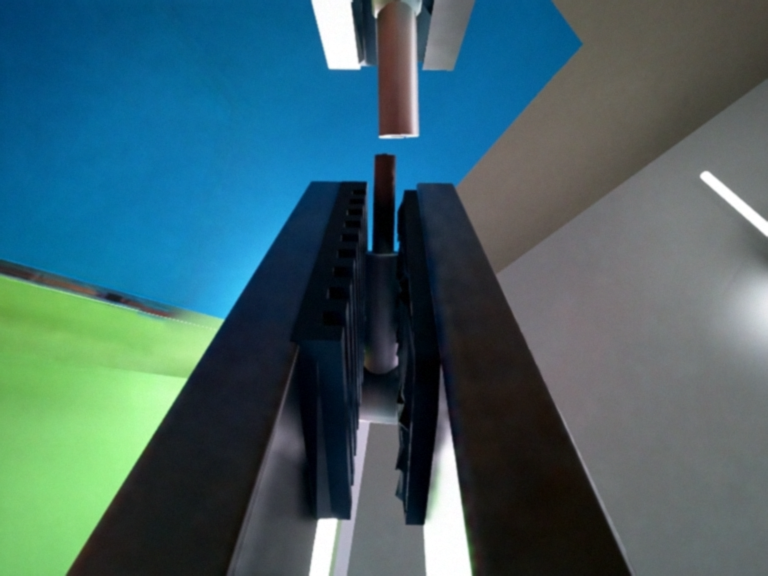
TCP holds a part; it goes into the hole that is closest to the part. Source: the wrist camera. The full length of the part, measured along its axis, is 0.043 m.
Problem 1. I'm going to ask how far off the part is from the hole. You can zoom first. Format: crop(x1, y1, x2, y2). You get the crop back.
crop(270, 70, 550, 350)
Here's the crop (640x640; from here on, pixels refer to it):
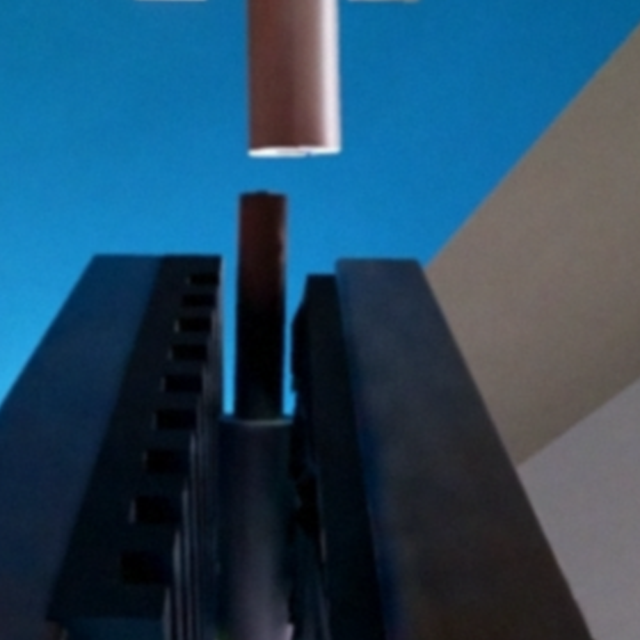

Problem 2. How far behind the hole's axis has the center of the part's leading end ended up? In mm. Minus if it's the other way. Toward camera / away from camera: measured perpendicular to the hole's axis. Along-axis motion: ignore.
-6.1

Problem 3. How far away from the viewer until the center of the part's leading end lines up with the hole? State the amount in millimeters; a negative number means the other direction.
6.1

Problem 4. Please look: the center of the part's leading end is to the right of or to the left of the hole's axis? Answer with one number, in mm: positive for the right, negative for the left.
-2.0

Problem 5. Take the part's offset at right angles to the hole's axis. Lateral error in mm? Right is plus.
-2.0 mm

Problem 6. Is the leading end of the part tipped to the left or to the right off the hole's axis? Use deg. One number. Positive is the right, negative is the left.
0

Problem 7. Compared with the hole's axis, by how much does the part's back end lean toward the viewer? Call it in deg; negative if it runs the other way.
1

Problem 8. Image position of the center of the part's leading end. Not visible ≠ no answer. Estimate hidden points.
(263, 190)

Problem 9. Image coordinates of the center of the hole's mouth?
(294, 149)

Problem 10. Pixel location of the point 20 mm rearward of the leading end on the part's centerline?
(256, 492)

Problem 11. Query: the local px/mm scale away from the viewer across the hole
1.7

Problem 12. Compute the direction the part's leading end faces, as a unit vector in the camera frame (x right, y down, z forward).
[0.02, -0.98, -0.21]

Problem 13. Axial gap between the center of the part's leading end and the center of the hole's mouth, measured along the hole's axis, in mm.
3.2 mm

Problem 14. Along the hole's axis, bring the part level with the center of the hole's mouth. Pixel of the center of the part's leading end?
(264, 138)
